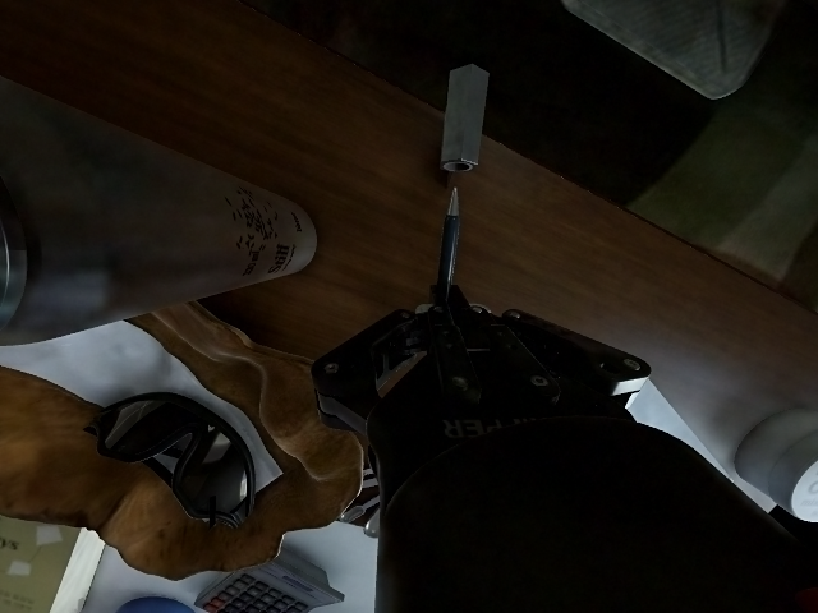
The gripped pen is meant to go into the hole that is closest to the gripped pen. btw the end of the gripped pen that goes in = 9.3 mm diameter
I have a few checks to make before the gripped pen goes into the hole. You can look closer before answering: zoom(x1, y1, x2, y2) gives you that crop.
zoom(390, 140, 520, 270)
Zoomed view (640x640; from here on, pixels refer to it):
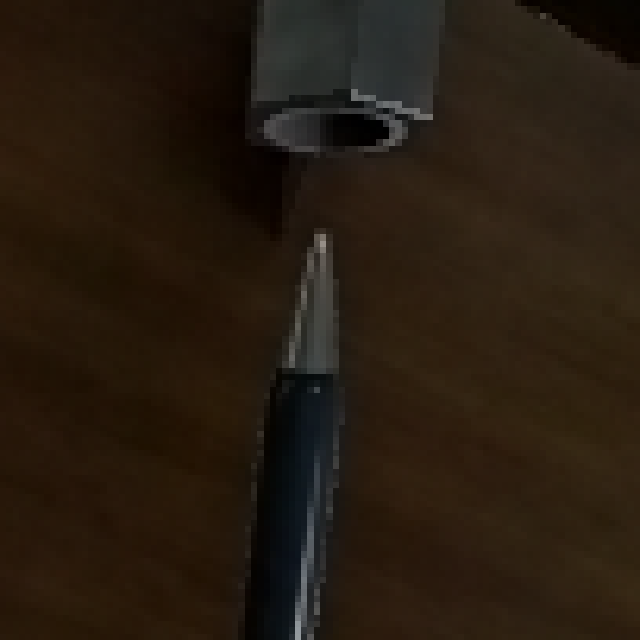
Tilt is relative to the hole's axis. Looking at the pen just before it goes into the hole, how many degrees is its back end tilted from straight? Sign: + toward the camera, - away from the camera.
-14.5°
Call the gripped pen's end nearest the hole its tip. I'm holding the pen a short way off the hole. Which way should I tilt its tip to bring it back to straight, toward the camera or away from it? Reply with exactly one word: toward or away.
away
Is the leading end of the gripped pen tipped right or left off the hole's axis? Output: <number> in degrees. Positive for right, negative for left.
0.1
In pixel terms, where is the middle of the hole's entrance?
(333, 131)
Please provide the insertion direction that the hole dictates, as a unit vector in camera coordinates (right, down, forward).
[0.07, -0.97, -0.25]
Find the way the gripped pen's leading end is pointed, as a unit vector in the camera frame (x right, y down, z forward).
[0.03, -0.88, -0.48]
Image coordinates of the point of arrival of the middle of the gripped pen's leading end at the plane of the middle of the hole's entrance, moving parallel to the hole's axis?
(332, 136)
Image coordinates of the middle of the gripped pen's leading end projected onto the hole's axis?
(323, 223)
